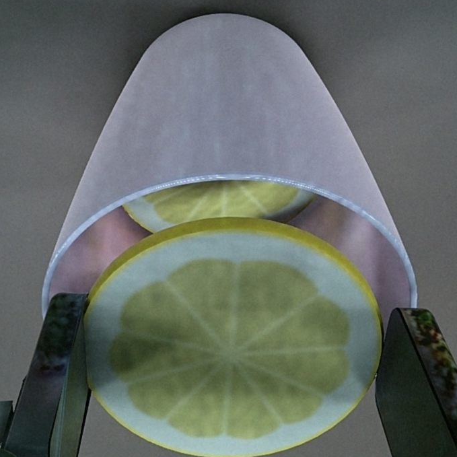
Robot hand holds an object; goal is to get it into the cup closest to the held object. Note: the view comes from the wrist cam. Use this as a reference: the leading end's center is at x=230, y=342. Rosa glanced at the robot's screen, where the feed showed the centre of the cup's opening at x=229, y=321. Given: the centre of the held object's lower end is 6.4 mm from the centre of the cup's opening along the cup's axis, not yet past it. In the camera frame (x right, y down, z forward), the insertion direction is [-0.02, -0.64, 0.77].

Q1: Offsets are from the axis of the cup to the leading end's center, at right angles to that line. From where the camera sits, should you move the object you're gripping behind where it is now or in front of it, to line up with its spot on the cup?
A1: Behind
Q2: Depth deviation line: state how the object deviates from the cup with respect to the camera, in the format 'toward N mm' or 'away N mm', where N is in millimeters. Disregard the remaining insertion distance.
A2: toward 1.4 mm
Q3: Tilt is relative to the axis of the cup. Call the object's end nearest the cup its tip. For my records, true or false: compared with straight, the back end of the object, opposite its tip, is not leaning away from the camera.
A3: True
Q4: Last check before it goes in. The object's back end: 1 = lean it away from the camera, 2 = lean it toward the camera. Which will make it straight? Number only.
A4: 1
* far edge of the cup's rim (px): x=232, y=423
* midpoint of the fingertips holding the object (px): x=230, y=321
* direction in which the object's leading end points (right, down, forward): [-0.01, -0.50, 0.87]
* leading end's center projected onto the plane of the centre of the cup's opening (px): x=229, y=317
